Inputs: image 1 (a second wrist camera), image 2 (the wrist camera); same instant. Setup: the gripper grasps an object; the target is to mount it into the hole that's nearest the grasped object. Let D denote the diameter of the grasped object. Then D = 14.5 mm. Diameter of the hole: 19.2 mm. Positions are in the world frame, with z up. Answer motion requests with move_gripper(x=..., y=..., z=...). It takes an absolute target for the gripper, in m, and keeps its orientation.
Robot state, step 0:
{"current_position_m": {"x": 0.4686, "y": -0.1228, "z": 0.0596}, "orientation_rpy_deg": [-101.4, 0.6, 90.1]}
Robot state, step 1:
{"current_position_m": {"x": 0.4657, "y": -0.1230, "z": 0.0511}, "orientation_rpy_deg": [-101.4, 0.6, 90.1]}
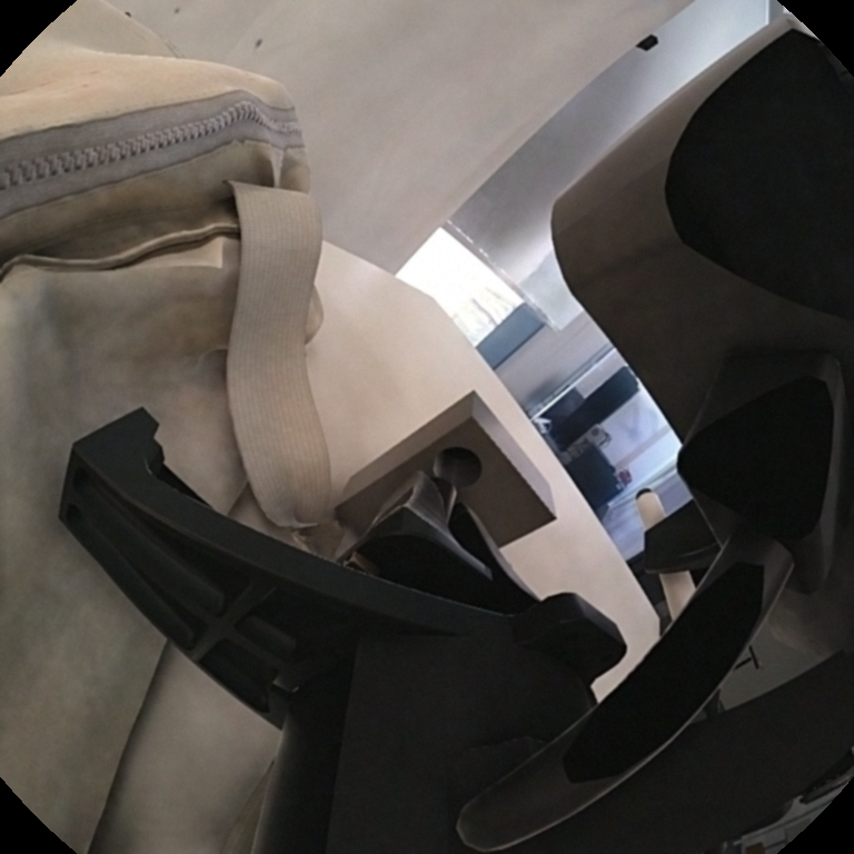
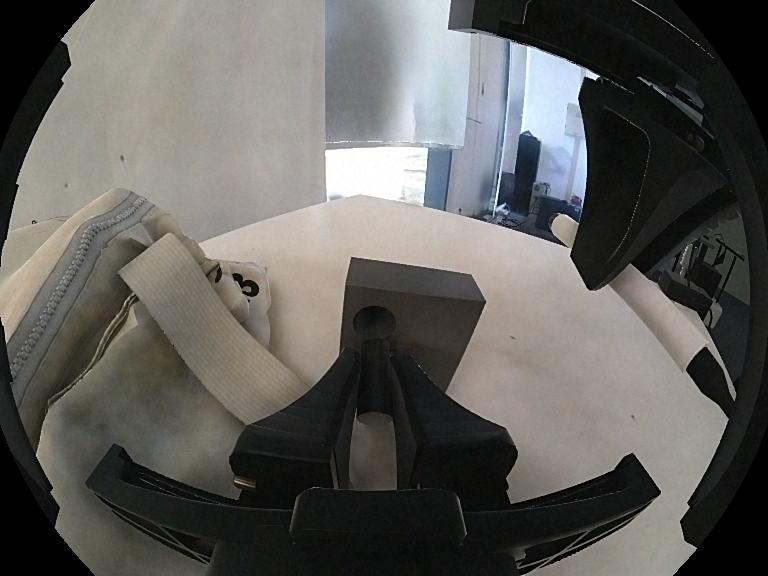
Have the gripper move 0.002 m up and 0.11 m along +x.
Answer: move_gripper(x=0.5757, y=-0.1230, z=0.0531)
